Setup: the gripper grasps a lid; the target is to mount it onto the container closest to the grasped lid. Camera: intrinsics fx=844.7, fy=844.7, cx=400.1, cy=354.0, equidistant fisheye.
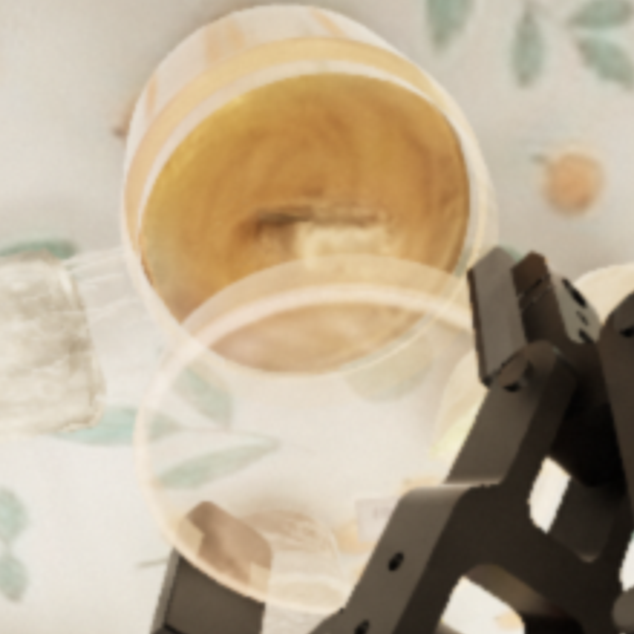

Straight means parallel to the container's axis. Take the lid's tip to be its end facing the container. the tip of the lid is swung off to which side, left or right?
right
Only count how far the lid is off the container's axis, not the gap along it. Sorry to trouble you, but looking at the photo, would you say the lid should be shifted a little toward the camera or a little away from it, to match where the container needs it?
toward
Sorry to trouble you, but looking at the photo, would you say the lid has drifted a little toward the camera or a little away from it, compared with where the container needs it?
away
